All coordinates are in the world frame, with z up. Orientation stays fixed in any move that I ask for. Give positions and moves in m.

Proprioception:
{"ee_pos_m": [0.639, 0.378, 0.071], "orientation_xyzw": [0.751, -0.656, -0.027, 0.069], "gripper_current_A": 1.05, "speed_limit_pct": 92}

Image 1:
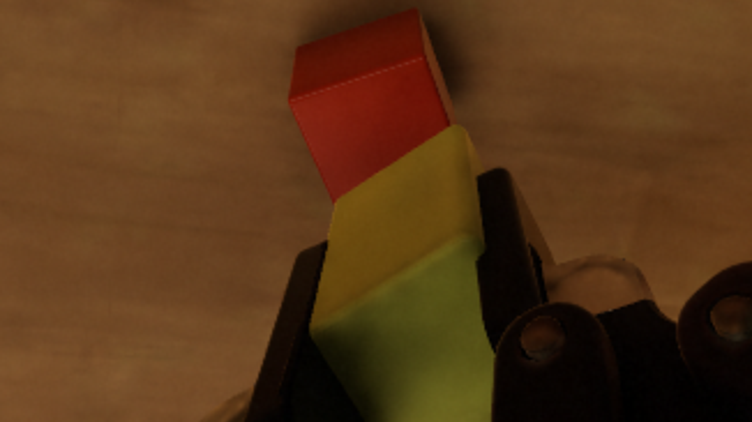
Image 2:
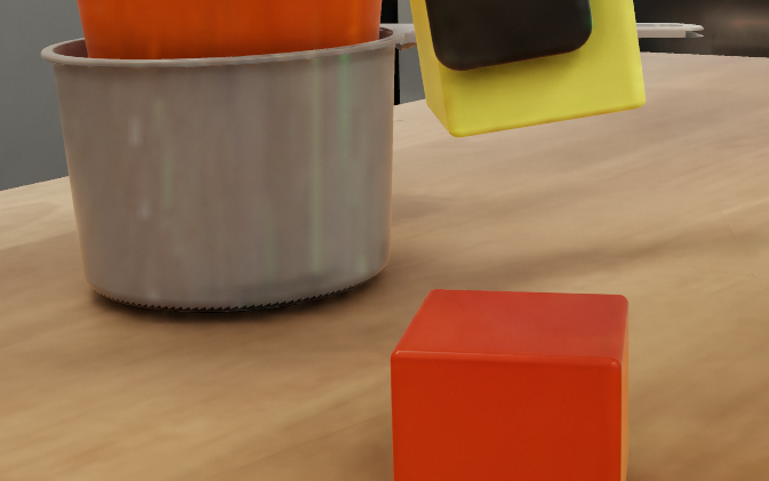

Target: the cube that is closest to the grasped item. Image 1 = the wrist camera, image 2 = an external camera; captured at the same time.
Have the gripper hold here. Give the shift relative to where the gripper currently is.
[0.000, 0.000, 0.000]
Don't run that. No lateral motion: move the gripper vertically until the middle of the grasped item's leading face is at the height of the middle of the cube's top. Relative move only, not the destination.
[0.000, 0.000, -0.031]
